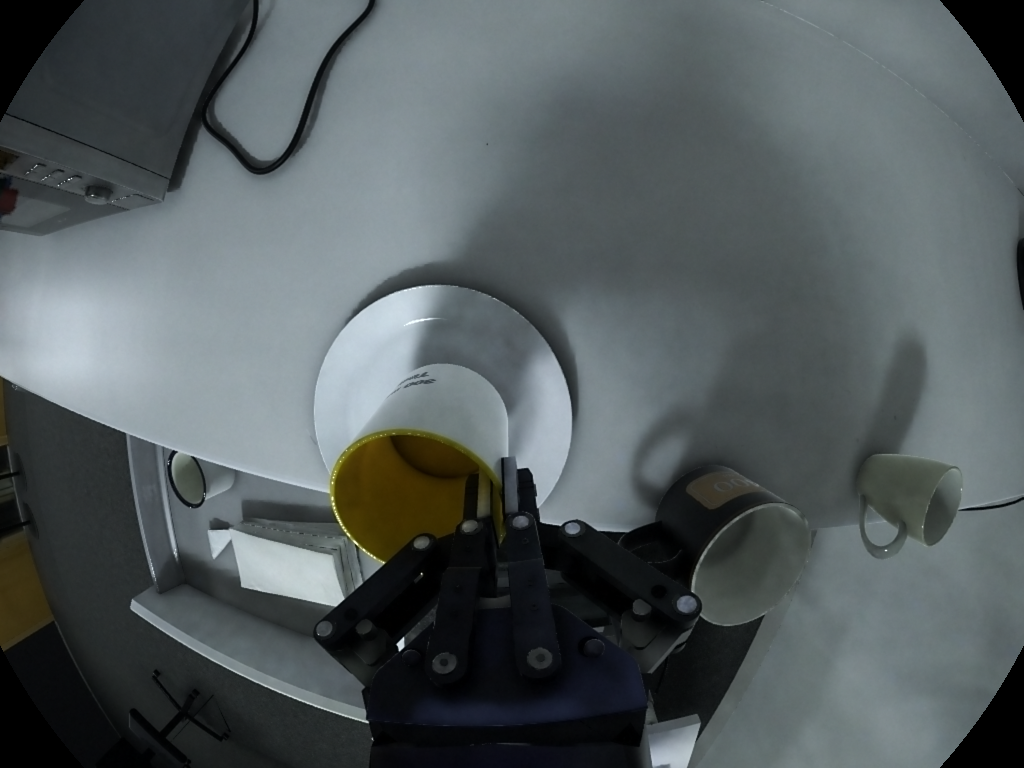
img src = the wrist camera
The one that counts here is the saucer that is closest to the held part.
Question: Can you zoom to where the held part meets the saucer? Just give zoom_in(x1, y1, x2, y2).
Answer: zoom_in(190, 160, 680, 650)
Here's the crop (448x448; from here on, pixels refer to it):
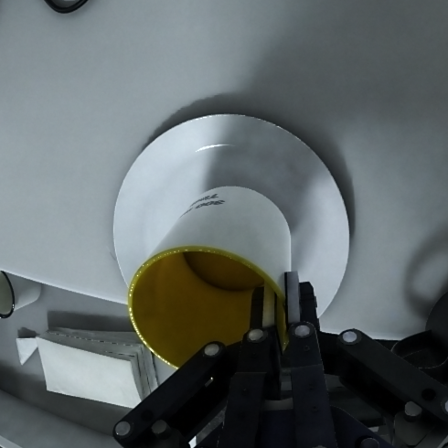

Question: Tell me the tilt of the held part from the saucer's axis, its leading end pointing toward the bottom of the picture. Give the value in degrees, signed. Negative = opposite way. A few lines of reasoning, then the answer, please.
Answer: Leading end at (234, 239)
50 mm back along its center line: (221, 275)
If it were straight, that would be at (216, 254)
The difference has a component of 21.4 px toward the bottom of the picture
At about 1.67 px/mm, that's 21.4 / 1.67 = 12.8 mm
Its back end leans asin(12.8 / 50) = 15° that way, so its leading end points toward the top of the picture
Answer: -15

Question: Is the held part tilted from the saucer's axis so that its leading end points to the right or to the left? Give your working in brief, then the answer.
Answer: Leading end at (234, 239)
50 mm back along its center line: (221, 275)
If it were straight, that would be at (216, 254)
The difference has a component of 3.8 px to the right
At about 1.66 px/mm, that's 3.8 / 1.66 = 2.3 mm
Its back end leans asin(2.3 / 50) = 3° that way, so its leading end points to the left
Answer: Left

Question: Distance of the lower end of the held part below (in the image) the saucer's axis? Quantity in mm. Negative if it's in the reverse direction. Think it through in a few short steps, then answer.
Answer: Leading end at (234, 239), saucer at (223, 241)
Gap along the axis ≈ 14.1 mm
Pushed straight in, it lands at (238, 236)
Its miss has a component of 5.2 px toward the top of the picture
Scale that way ≈ 1.31 px/mm
Offset = 5.2 / 1.31 = 4.0 mm
Answer: -4.0

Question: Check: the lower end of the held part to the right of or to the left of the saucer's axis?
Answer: Right

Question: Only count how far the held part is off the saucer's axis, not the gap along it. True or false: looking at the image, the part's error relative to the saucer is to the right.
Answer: True
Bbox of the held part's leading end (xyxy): [180, 185, 290, 286]
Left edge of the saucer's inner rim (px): (117, 237)
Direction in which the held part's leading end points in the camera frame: [0.00, -0.34, 0.94]
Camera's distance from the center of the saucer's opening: 27.5 cm
